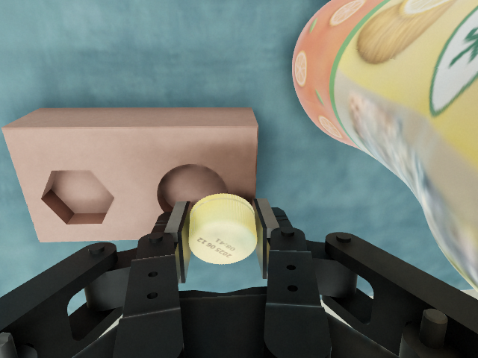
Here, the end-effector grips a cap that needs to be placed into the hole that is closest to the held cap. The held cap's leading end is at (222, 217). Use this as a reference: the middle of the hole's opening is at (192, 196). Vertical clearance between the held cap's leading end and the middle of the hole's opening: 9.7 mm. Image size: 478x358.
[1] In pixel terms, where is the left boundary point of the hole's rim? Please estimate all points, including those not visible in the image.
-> (156, 194)
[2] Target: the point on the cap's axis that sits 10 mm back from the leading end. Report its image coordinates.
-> (222, 233)
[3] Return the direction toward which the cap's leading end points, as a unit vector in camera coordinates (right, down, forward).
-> [-0.06, -0.64, 0.77]
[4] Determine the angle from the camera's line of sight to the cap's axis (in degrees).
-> 47
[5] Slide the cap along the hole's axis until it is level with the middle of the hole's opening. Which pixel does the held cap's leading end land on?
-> (222, 206)
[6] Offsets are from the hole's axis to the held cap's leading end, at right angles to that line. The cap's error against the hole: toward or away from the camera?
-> Away
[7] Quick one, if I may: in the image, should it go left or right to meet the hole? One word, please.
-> left
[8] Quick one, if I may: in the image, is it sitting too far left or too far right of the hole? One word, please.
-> right
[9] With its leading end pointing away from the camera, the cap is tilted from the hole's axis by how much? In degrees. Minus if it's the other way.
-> -13
